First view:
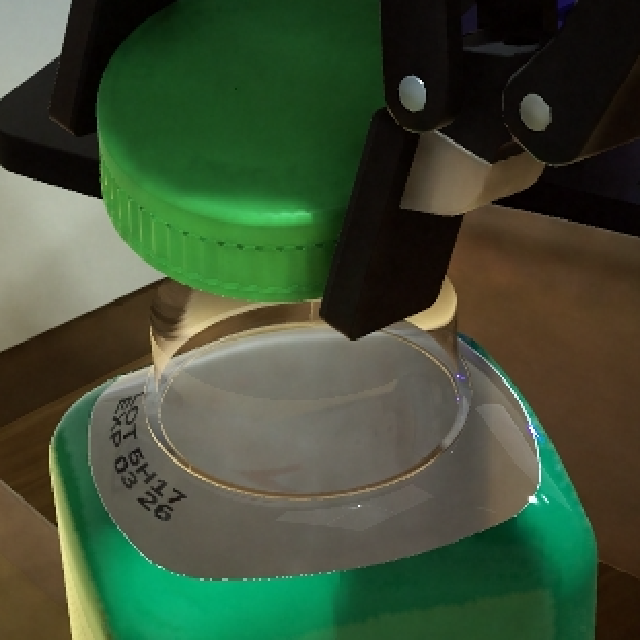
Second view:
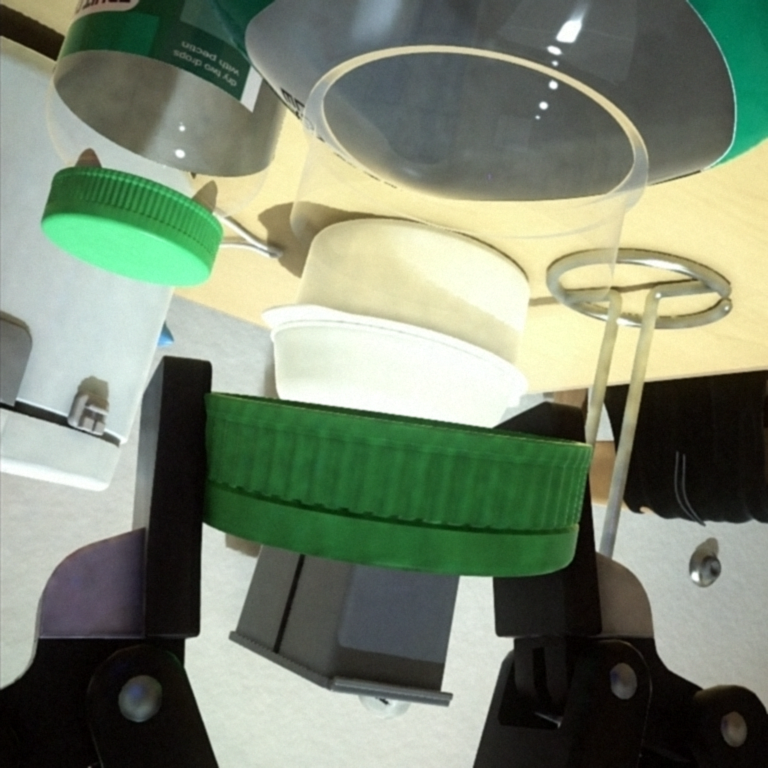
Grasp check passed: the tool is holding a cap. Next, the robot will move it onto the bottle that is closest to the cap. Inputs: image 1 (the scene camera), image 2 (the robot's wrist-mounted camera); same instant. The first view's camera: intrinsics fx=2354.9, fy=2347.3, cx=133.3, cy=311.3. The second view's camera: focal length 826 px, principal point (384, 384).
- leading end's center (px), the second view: (395, 417)
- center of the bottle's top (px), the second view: (468, 167)
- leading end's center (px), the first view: (283, 169)
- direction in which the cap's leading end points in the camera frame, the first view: [0.08, 0.68, 0.73]
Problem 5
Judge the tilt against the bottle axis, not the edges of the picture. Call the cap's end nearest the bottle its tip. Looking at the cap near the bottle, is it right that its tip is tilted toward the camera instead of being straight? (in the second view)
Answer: Yes
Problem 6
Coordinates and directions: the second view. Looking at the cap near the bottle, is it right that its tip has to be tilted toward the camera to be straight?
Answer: No
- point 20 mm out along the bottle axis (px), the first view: (302, 290)
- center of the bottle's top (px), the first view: (306, 386)
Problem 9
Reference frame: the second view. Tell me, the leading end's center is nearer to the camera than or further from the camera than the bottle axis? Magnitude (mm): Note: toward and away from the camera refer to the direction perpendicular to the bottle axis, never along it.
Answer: nearer, 0.3 mm
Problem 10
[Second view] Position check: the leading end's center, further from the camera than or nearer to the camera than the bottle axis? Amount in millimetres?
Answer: nearer, 0.3 mm
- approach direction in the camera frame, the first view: [0.08, 0.82, 0.57]
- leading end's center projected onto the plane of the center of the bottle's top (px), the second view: (453, 163)
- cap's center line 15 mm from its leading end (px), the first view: (280, 100)
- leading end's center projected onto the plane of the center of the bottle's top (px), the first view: (293, 382)
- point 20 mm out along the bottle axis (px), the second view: (443, 280)
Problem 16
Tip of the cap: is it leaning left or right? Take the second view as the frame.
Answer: Left.
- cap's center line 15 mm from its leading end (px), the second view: (381, 514)
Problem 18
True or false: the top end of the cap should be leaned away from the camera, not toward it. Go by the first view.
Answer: True
